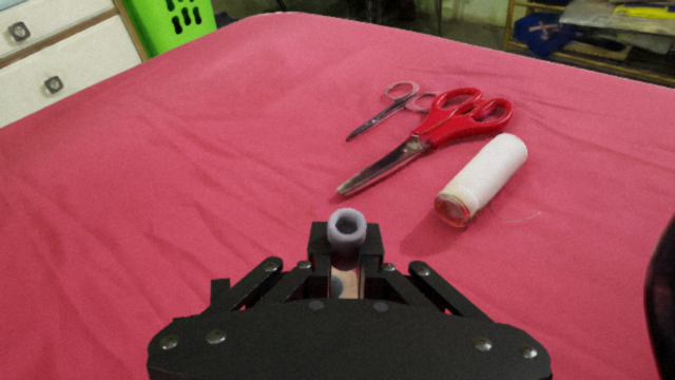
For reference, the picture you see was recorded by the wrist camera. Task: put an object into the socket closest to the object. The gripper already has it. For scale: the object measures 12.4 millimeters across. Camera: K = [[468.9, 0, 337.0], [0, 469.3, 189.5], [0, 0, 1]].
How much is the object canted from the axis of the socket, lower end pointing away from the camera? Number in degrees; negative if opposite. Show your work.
Lower end at (344, 255)
20 mm back along its center line: (346, 230)
If it were straight, that would be at (337, 215)
The difference has a component of 14.3 px toward the camera
At about 2.1 px/mm, that's 14.3 / 2.1 = 6.8 mm
Its top leans asin(6.8 / 20) = 20° that way, so its lower end points away from the camera
=> 20
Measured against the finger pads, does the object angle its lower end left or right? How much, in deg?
0 deg
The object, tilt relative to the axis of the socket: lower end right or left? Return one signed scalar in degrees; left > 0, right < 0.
5
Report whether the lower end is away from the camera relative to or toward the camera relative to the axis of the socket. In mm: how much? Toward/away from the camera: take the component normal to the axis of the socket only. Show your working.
Lower end at (344, 255), socket at (325, 288)
Gap along the axis ≈ 18.0 mm
Pushed straight in, it lands at (350, 287)
Its miss has a component of 4.2 px toward the camera
Scale that way ≈ 2.06 px/mm
Offset = 4.2 / 2.06 = 2.0 mm
=> 2.0 mm toward
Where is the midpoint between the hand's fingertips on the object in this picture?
(344, 243)
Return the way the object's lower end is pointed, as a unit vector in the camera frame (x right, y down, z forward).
[-0.02, 0.53, 0.85]
